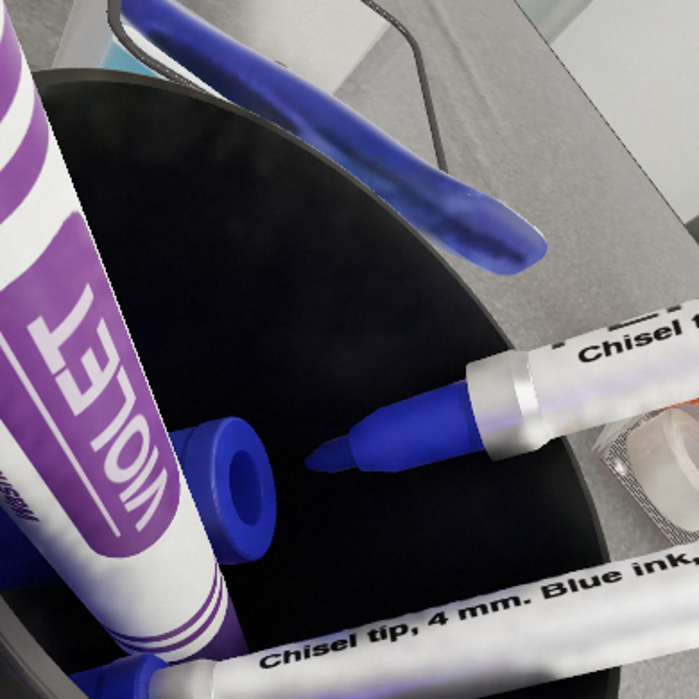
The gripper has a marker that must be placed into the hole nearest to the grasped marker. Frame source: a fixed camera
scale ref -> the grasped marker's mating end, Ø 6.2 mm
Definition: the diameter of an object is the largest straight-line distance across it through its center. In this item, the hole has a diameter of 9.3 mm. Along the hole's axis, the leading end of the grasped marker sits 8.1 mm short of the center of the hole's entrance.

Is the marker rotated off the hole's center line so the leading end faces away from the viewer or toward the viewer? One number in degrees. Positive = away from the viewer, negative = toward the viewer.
-1
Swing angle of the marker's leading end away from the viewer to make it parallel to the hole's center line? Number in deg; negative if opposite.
1
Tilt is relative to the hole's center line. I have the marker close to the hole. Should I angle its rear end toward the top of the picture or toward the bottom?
Bottom
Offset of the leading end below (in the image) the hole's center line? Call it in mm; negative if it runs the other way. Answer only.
-2
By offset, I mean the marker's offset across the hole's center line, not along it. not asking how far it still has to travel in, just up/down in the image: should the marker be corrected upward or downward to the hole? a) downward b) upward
a
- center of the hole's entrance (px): (246, 488)
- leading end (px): (307, 463)
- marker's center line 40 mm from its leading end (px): (630, 370)
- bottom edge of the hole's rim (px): (253, 524)
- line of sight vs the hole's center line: 65°
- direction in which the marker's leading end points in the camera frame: [-0.89, 0.24, 0.39]
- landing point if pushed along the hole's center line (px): (251, 473)
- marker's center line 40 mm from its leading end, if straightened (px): (638, 405)
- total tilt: 6°
